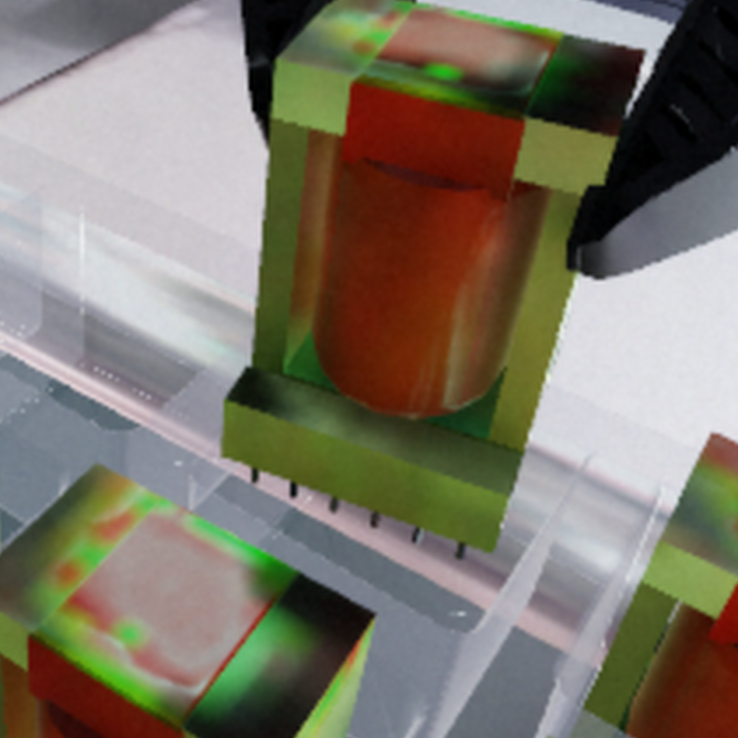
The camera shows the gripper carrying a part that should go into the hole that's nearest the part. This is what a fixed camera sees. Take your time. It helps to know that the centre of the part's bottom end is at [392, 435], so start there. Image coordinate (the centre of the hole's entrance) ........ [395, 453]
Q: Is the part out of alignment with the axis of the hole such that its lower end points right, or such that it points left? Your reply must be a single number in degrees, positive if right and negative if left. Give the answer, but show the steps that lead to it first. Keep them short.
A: Lower end at [392, 435]
50 mm back along its center line: [461, 73]
If it were straight, that would be at [474, 70]
The difference has a component of 11.6 px left
At about 10.31 px/mm, that's 11.6 / 10.31 = 1.1 mm
Its top leans asin(1.1 / 50) = 1° that way, so its lower end points right
Answer: +1

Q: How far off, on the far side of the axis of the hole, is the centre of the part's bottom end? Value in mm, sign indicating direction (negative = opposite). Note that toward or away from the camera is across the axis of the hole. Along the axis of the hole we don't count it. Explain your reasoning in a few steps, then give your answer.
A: Lower end at [392, 435], hole at [395, 453]
Gap along the axis ≈ 3.5 mm
Pushed straight in, it lands at [387, 455]
Its miss has a component of 3.7 px to the near side
Scale that way ≈ 5.4 px/mm
Offset = 3.7 / 5.4 = 0.7 mm
Answer: -0.7

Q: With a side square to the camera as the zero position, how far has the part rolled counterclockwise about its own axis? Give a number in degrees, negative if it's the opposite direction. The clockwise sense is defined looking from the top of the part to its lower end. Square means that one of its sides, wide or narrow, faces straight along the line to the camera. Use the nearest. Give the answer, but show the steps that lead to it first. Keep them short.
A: Across its lower end, its midline runs from [296, 403] to [494, 469]
Square to the camera, that would run from [291, 414] to [497, 457]
So it's rolled about 10° clockwise
Answer: -10

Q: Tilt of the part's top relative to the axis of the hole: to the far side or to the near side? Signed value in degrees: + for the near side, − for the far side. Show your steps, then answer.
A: If it were straight, the part would be seen about 48° from end-on
It's seen about 46° from end-on
Its top leans 48 - 46 = 2° to the near side, so its lower end points to the far side
Answer: +2

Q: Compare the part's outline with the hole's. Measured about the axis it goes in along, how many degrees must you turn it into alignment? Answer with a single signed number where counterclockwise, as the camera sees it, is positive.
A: -11 degrees

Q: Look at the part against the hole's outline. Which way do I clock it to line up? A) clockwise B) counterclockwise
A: A

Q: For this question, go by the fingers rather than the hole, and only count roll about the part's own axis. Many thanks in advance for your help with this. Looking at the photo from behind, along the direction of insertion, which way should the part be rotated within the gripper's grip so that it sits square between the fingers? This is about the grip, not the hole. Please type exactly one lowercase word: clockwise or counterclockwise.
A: clockwise

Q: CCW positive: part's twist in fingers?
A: +11°
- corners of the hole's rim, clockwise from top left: [174, 468], [339, 316], [603, 439], [472, 642]
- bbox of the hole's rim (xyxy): [174, 316, 603, 642]
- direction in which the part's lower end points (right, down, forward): [-0.03, 0.79, 0.61]
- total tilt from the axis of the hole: 2 deg
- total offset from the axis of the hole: 1.1 mm
